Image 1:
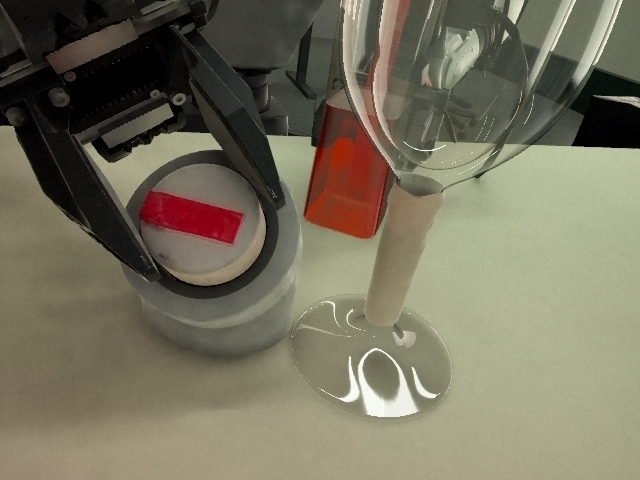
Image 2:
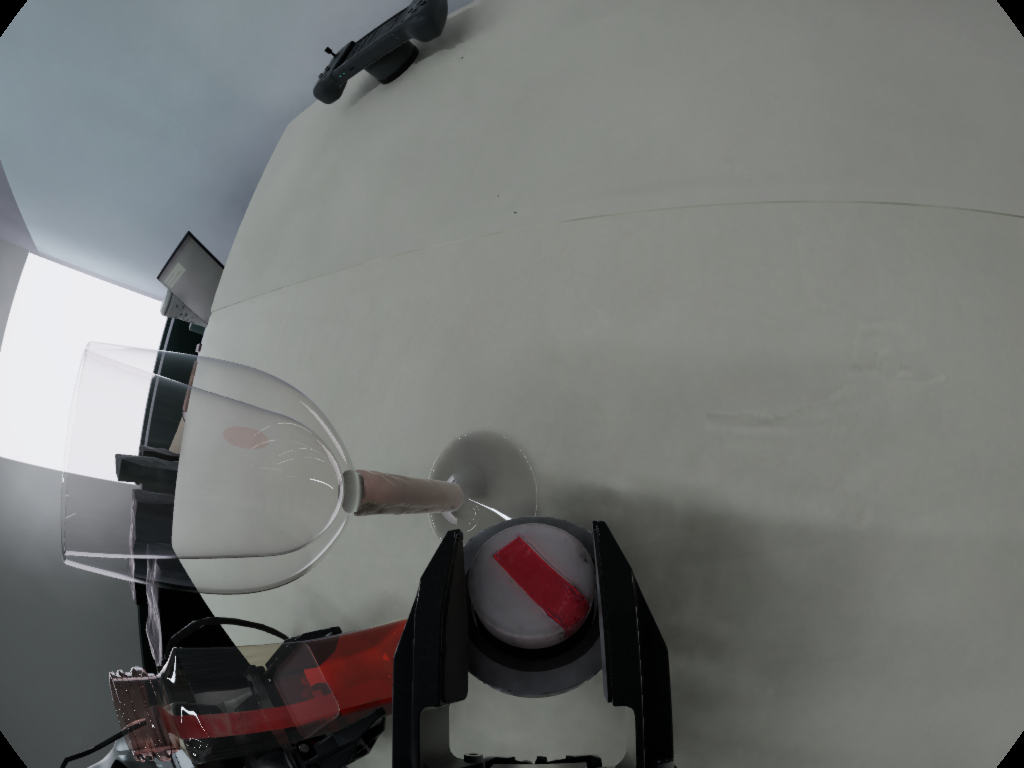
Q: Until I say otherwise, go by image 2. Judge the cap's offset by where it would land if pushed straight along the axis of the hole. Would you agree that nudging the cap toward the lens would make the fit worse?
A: No

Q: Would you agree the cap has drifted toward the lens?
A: No

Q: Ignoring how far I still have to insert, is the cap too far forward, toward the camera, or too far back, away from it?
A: It's too far back.
